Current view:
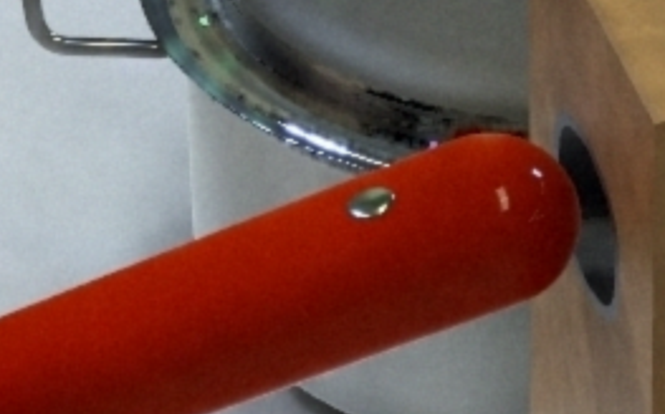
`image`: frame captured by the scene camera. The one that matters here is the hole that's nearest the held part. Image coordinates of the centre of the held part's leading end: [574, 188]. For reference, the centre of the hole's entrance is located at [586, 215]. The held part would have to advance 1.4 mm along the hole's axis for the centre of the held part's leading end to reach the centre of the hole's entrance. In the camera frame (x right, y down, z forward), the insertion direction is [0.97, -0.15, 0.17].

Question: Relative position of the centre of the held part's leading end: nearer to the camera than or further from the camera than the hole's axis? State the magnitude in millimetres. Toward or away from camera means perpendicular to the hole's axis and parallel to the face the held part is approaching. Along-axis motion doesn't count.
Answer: 2.6 mm nearer

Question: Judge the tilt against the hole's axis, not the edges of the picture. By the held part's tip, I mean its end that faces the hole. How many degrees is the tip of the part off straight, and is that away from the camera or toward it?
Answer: 8°, toward the camera

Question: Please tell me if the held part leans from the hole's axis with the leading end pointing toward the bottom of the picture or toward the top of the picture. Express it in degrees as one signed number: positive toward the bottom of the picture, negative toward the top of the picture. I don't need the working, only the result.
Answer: -12

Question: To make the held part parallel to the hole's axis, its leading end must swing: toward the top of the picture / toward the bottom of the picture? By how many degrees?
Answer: 12 degrees down

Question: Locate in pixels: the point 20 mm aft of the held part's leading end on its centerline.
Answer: [371, 264]

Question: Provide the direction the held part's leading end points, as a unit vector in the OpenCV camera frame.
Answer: [0.93, -0.35, 0.03]

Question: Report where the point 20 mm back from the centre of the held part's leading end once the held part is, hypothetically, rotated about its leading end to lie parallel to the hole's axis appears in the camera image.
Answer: [364, 220]

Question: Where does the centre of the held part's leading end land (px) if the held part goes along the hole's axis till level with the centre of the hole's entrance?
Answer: [588, 185]
